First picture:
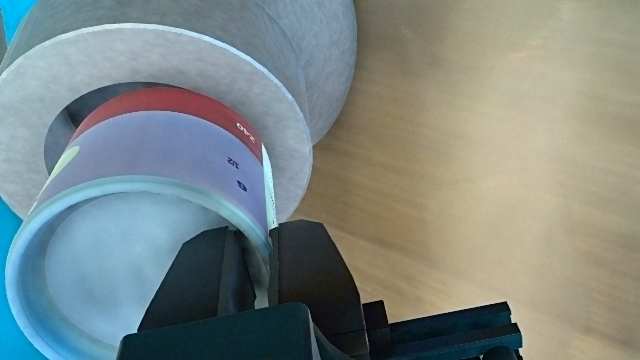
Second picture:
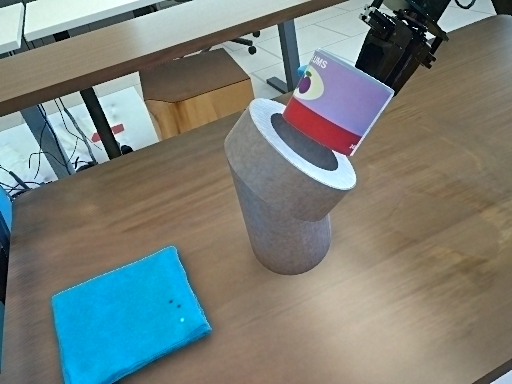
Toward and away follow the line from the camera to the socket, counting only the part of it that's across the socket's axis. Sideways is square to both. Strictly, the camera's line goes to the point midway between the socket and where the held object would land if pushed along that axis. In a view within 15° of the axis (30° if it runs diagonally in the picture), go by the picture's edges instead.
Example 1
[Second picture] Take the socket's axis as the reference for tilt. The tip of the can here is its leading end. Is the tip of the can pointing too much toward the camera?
Yes
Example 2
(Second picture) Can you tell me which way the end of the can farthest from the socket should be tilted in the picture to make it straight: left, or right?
Right
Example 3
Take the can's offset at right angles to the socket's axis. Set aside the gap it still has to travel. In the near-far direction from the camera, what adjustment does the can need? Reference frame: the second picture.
Move it nearer the camera.
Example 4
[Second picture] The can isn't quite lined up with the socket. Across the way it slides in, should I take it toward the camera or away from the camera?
toward
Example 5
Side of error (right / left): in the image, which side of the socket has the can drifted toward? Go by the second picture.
Right
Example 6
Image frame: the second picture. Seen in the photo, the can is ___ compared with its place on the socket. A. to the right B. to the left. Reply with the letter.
A
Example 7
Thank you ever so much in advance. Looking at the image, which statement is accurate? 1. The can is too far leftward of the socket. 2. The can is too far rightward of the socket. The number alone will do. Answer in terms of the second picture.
2
